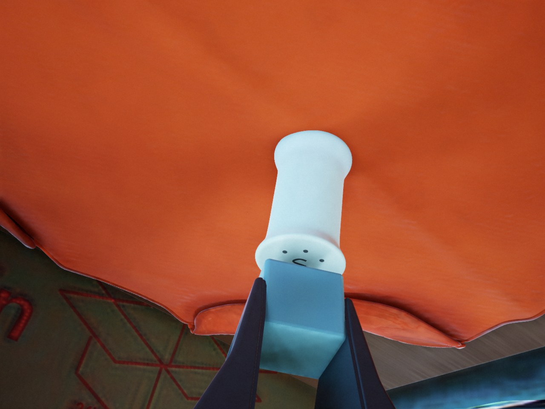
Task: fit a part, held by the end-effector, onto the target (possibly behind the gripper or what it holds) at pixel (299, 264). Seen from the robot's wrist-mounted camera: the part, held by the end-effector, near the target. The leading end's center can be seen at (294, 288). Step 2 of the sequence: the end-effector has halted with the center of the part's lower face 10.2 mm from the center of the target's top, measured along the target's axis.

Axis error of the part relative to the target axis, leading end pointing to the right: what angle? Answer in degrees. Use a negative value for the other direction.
-5

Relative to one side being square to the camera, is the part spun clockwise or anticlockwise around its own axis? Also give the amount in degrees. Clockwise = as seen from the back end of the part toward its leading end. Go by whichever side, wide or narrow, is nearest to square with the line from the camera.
clockwise, 15°

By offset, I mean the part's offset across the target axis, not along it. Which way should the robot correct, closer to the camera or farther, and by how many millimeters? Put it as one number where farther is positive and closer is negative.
+2.0 mm

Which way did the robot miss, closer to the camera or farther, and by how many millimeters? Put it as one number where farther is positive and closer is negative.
-2.0 mm

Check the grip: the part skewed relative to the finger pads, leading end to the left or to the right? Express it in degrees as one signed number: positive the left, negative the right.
0

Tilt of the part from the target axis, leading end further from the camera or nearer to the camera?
further

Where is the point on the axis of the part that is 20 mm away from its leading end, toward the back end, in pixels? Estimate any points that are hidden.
(292, 344)

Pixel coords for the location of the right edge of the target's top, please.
(345, 270)

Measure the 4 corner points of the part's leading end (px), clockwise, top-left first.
(266, 255), (344, 272), (320, 317), (248, 302)

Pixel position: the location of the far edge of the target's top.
(296, 288)

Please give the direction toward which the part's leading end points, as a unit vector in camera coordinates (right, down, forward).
[0.05, -0.68, 0.73]

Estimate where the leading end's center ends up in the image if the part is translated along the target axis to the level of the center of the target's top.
(298, 260)
